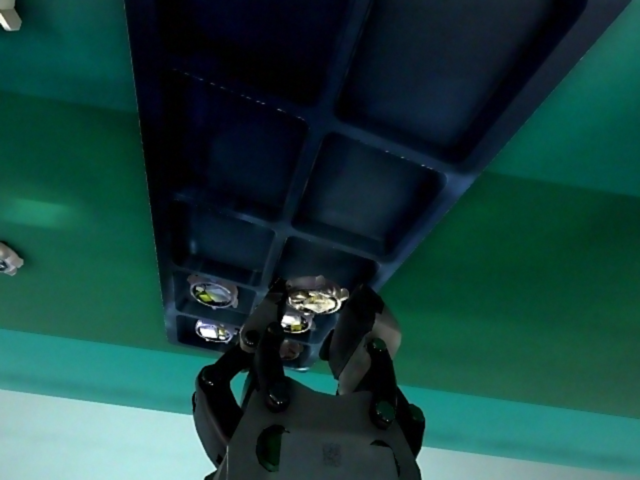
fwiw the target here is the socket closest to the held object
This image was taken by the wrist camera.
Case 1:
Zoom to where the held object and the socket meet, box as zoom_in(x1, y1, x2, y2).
zoom_in(210, 170, 420, 380)
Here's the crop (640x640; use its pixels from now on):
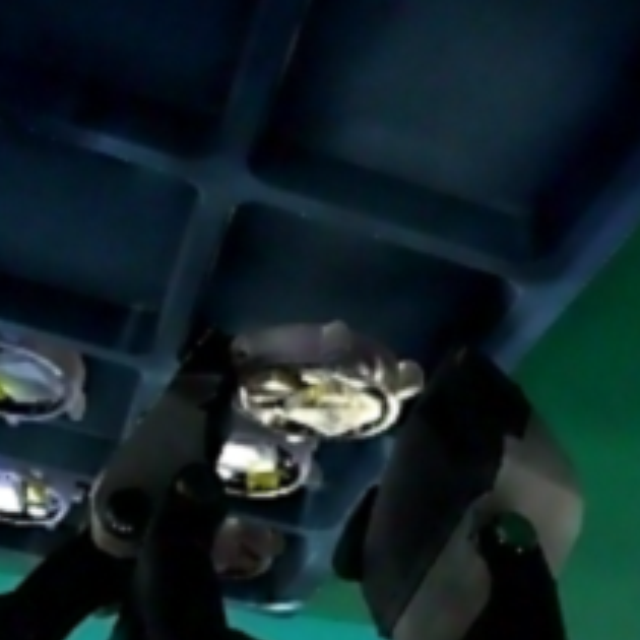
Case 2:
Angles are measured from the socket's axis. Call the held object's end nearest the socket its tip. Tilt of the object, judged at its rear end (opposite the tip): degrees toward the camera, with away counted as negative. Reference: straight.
-7°
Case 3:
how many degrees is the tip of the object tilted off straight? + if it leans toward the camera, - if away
+7°
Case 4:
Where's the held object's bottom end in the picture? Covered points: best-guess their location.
[319, 363]
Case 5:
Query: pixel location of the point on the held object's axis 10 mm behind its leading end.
[314, 405]
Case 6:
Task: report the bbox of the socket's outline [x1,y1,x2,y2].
[173, 195, 526, 430]
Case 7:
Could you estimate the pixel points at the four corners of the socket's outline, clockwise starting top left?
[234, 195], [526, 285], [410, 430], [173, 366]
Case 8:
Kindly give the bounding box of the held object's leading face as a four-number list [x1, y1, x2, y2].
[237, 319, 401, 401]
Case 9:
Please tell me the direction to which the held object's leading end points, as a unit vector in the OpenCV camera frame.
[0.09, -0.77, 0.63]
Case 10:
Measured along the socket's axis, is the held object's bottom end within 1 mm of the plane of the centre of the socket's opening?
no
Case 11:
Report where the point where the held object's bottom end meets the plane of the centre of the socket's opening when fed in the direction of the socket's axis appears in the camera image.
[323, 328]
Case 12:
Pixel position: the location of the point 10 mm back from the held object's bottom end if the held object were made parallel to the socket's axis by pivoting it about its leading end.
[314, 402]
